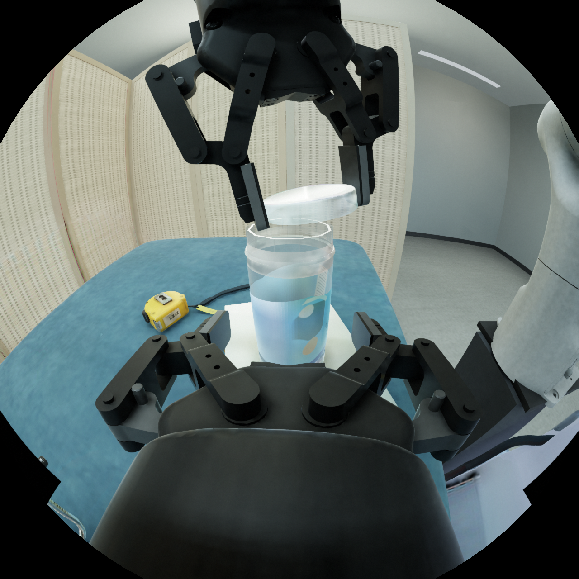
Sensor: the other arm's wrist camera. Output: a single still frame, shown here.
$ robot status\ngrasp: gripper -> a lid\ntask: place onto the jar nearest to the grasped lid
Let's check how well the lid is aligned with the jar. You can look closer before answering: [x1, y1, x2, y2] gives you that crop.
[190, 100, 400, 310]
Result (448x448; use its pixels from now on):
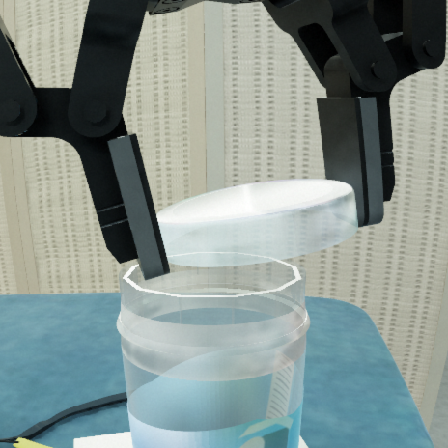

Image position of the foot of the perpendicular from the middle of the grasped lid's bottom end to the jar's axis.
[210, 236]

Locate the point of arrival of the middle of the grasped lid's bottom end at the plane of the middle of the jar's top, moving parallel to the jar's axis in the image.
[258, 266]

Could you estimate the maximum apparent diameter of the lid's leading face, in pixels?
198 px

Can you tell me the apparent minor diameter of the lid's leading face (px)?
49 px

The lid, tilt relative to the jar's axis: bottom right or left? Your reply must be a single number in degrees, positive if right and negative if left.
10

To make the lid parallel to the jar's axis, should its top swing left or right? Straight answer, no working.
Right

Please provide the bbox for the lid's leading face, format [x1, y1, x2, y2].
[161, 210, 357, 266]

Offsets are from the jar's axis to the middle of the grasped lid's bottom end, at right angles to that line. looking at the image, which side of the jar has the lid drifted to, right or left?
right

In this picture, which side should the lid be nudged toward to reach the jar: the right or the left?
It should be nudged toward the left.

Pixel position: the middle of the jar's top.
[211, 270]

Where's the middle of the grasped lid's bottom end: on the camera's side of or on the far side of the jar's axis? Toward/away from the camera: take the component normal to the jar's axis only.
Far side

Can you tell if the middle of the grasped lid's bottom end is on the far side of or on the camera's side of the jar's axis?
Far side

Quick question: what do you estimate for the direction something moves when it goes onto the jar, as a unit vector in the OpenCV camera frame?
[0.01, 0.86, 0.51]

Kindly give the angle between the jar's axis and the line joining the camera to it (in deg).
75°

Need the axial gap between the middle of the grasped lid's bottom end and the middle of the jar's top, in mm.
9.7 mm

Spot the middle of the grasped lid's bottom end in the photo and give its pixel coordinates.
[258, 233]

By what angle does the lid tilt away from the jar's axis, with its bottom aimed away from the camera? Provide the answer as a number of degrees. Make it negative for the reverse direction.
3

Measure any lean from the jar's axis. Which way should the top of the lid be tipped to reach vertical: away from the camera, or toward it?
away
